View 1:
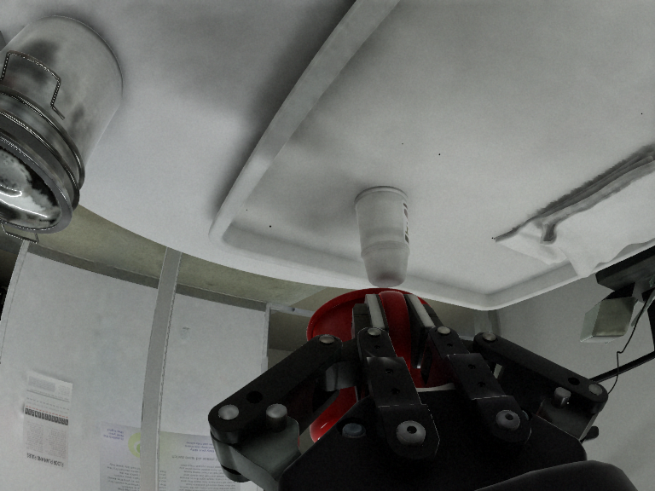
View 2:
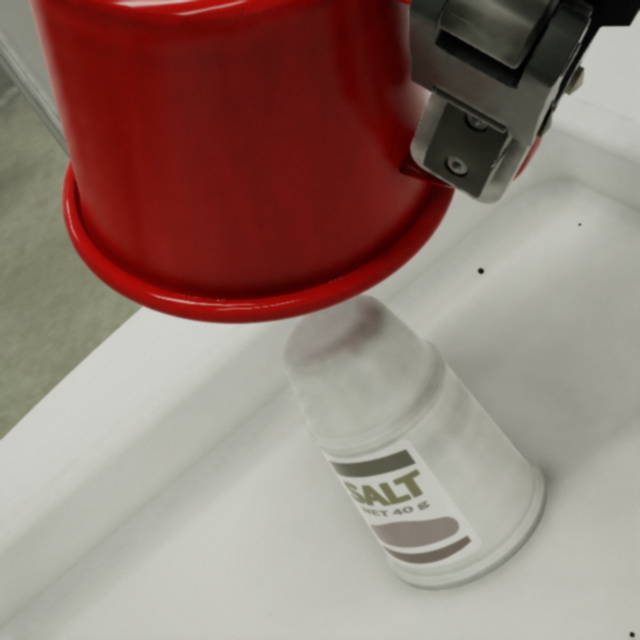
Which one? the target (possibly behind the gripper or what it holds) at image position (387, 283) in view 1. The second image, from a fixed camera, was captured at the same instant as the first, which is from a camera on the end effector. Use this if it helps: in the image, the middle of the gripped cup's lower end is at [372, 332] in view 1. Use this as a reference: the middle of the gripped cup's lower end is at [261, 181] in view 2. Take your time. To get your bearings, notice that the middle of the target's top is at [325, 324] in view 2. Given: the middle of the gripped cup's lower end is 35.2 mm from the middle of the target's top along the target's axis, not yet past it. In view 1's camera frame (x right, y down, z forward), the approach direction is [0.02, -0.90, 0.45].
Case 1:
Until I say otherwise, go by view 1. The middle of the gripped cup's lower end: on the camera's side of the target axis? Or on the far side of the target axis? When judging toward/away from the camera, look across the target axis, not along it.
Far side
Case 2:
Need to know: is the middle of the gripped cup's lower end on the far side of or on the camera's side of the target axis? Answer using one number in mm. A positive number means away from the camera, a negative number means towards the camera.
1.4
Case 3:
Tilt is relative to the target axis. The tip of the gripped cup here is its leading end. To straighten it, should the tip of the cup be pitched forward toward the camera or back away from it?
The tip should be pitched forward toward the camera.
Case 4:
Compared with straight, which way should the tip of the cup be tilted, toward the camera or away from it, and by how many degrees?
Toward the camera, 26.7°
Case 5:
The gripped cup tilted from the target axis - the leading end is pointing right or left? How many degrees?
4.1° left
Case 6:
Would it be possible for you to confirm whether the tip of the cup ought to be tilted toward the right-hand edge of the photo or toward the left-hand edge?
It ought to be tilted toward the right-hand edge.
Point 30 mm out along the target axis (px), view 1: [389, 323]
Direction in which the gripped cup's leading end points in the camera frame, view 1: [0.02, -0.60, 0.80]
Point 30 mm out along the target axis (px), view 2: [259, 231]
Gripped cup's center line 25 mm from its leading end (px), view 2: [246, 99]
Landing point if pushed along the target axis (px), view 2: [336, 291]
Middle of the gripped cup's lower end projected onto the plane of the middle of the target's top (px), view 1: [370, 285]
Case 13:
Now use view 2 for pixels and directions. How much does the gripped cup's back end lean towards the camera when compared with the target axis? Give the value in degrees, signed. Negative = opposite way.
20.8
